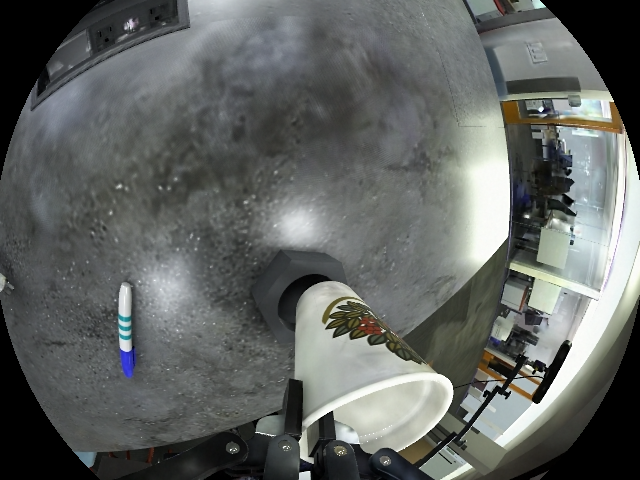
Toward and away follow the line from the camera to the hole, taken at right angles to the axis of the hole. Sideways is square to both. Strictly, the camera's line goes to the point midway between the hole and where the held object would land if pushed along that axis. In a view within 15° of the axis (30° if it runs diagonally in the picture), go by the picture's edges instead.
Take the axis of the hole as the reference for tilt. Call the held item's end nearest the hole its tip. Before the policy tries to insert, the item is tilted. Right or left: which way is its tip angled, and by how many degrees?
Right, 12 degrees
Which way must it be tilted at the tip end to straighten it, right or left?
left
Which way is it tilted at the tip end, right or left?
right
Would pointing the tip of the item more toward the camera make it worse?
No
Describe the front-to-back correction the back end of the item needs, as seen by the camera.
Leaning away from the camera
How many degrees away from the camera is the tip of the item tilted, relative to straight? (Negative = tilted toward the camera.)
12°
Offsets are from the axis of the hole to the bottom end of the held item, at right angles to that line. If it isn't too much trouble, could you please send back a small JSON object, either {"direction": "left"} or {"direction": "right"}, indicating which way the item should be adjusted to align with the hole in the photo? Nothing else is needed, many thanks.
{"direction": "left"}
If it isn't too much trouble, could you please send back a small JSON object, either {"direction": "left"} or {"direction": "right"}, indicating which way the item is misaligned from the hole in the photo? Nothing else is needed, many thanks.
{"direction": "right"}
